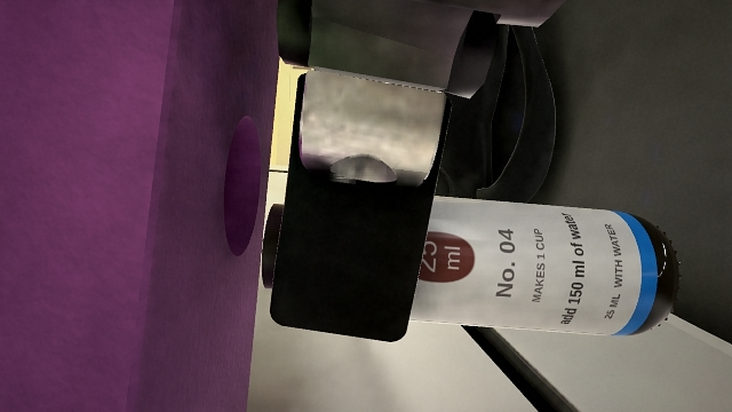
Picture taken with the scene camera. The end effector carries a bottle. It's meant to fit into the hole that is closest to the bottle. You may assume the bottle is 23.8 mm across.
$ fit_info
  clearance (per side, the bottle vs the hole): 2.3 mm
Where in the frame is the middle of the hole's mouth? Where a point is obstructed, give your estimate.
(245, 186)

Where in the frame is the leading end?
(271, 245)

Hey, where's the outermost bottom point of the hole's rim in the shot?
(239, 256)

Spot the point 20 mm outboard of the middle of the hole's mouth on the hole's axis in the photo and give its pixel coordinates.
(342, 194)

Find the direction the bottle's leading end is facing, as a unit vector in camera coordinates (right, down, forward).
[-1.00, -0.08, -0.03]

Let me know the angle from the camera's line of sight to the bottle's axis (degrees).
80

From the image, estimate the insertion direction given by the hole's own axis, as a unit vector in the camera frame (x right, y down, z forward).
[-1.00, -0.08, -0.04]

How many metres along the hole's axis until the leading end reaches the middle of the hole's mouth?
0.0075 m

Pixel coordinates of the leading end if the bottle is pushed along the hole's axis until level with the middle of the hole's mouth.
(231, 242)

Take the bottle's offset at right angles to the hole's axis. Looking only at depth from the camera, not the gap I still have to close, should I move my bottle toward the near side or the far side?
Toward the far side.

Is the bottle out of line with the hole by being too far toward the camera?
Yes

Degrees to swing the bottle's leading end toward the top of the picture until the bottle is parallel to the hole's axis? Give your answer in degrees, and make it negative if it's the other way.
0
